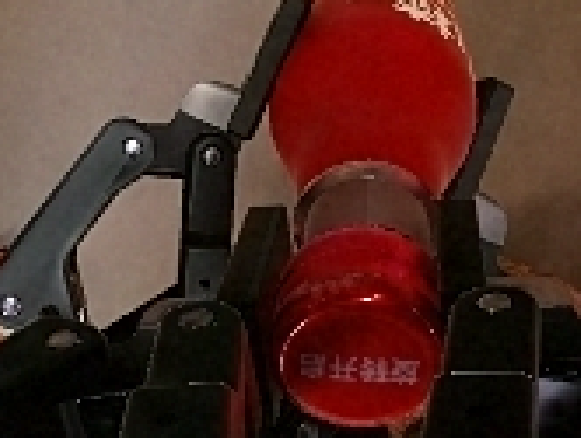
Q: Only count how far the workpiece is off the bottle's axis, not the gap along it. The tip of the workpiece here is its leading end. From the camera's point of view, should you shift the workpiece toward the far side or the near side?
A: The far side
